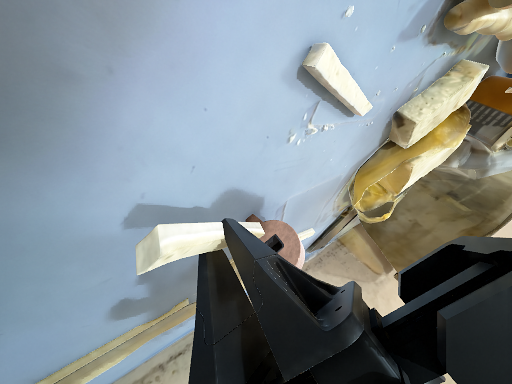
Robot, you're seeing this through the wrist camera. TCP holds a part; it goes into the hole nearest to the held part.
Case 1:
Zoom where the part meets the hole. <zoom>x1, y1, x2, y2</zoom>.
<zoom>180, 160, 300, 280</zoom>
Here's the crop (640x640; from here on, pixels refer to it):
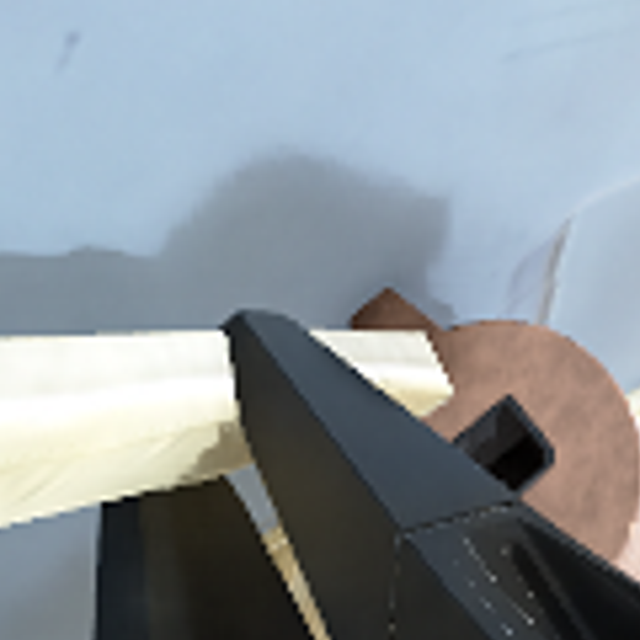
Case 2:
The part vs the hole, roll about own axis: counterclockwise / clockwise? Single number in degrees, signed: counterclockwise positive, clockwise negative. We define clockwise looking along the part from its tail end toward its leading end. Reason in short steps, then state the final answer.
Across its leading end, its midline runs from [387, 355] to [421, 419]
Matched to the hole, that would run from [382, 359] to [426, 415]
So it's rolled about 11° clockwise
Final answer: -11
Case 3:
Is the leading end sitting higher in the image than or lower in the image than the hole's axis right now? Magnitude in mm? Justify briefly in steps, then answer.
Leading end at [404, 387], hole at [488, 465]
Gap along the axis ≈ 35.9 mm
Pushed straight in, it lands at [463, 435]
Its miss has a component of 31.4 px toward the top of the picture
Scale that way ≈ 5.41 px/mm
Offset = 31.4 / 5.41 = 5.8 mm
Final answer: 5.8 mm higher
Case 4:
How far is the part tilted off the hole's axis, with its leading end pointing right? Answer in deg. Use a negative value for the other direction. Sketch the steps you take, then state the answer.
Leading end at [404, 387]
50 mm back along its center line: [221, 413]
If it were straight, that would be at [271, 279]
The difference has a component of 51.7 px left
At about 7.75 px/mm, that's 51.7 / 7.75 = 6.7 mm
Its tail end leans asin(6.7 / 50) = 8° that way, so its leading end points right
Final answer: 8
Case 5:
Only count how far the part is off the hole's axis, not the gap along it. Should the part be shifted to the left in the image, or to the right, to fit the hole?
It should be shifted to the right.
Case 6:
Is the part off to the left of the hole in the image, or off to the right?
It's off to the left.
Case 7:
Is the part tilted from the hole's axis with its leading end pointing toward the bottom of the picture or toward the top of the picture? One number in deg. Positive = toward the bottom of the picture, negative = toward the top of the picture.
-17
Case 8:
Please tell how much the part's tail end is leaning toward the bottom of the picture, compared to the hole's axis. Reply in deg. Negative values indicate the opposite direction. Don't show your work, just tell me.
17
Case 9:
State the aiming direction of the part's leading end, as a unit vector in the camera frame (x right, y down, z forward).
[0.42, 0.13, 0.90]
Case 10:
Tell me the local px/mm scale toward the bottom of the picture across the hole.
5.5
